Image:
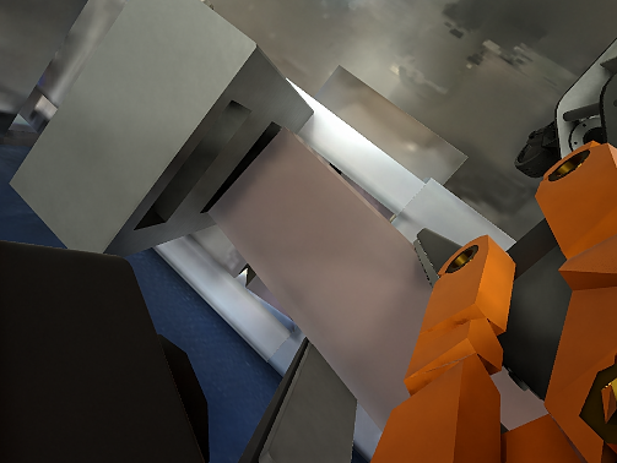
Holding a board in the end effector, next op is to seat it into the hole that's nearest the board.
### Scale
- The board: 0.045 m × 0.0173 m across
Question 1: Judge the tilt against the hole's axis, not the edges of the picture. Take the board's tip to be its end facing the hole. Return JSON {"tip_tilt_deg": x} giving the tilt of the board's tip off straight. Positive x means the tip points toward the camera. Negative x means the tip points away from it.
{"tip_tilt_deg": -11}

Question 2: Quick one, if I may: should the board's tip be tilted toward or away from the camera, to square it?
Toward

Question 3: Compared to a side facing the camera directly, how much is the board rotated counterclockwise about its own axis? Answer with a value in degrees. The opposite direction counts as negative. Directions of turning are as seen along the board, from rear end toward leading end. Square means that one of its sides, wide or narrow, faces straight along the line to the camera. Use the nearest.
14

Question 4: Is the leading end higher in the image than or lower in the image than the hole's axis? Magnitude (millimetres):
Higher, 2 mm

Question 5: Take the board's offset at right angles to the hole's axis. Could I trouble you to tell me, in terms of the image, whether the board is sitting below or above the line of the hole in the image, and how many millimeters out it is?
Above, 2 mm

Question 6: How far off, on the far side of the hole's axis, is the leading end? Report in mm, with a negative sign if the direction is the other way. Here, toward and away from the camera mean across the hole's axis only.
0

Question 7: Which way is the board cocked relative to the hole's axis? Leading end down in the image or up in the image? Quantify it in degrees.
Up, 6 degrees

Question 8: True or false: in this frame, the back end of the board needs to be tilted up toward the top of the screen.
True

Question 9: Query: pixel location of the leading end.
(254, 173)

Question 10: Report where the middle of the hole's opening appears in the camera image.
(242, 169)

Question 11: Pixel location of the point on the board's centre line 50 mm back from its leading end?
(343, 270)

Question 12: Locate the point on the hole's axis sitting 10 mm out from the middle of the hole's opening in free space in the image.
(260, 185)

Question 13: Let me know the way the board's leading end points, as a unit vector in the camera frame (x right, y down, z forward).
[-0.62, -0.67, 0.40]

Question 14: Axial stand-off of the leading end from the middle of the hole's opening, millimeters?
5 mm

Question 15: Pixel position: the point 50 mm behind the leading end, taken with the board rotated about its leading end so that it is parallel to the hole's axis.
(353, 259)

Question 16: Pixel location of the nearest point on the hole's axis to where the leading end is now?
(251, 177)

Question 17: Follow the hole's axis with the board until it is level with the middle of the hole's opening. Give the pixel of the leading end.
(245, 165)
